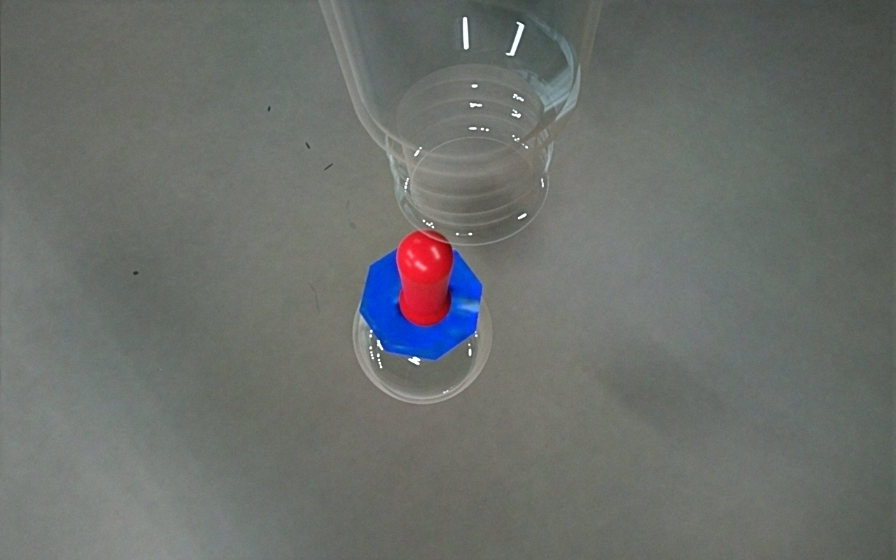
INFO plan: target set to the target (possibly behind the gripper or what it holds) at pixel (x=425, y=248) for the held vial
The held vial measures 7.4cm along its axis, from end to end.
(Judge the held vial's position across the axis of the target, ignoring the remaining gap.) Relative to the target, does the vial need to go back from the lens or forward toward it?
Forward toward the lens, 0.8 mm.
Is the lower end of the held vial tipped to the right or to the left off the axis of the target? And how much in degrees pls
Right, 8.4 degrees
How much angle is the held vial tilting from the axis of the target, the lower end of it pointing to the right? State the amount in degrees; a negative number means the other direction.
8.4
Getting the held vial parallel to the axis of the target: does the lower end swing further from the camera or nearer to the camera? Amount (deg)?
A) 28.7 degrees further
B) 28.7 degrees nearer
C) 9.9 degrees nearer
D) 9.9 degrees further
D
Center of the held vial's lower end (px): [471, 184]
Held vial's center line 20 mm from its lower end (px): [465, 68]
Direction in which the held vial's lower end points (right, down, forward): [0.08, 0.47, 0.88]
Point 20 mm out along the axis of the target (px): [425, 204]
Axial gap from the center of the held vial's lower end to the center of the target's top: 26.7 mm
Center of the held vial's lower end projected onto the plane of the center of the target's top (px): [459, 248]
